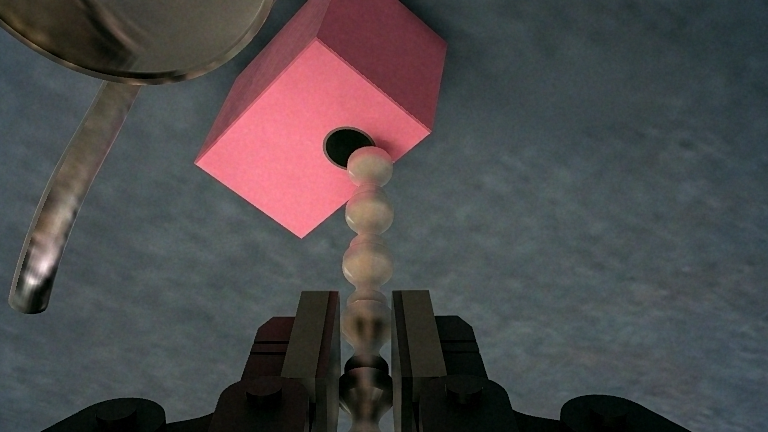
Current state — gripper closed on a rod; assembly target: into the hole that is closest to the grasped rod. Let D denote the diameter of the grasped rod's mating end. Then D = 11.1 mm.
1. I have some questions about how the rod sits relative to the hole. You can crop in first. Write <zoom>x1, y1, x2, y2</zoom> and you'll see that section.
<zoom>280, 90, 470, 280</zoom>
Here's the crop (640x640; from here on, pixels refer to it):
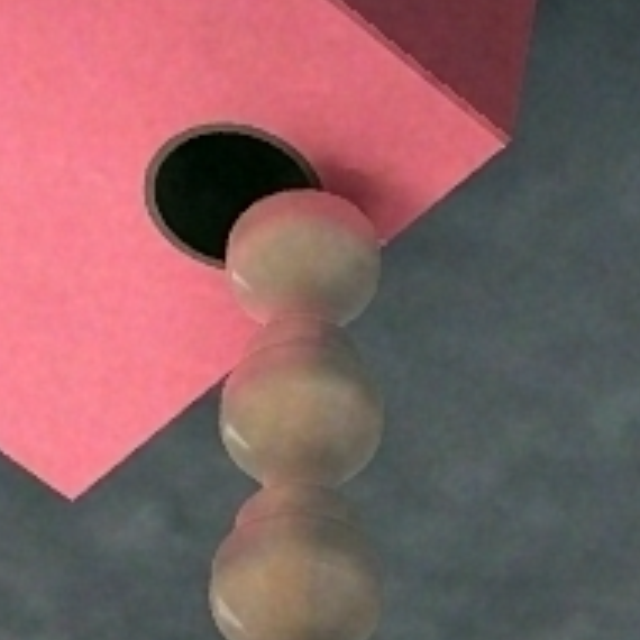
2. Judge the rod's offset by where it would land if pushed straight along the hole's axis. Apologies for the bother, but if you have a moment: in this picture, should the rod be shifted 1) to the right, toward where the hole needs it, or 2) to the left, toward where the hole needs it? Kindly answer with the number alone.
2
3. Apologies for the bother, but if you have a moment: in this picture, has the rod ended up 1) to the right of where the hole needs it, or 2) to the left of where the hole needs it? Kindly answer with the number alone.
1
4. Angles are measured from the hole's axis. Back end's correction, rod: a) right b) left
b
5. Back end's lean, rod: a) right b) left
a
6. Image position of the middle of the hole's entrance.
[234, 198]
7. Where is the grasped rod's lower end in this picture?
[303, 242]
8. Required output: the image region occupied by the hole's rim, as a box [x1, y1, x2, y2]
[153, 132, 315, 263]
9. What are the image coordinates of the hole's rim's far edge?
[218, 260]
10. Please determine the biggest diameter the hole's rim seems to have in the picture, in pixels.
163 px
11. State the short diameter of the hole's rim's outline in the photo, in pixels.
128 px
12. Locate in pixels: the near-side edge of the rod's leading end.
[320, 184]
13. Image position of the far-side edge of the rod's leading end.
[287, 298]
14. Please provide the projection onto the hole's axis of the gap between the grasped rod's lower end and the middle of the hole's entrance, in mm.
4 mm
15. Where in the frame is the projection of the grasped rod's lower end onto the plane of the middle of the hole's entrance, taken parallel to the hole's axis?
[311, 211]
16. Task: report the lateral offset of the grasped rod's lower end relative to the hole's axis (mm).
6 mm
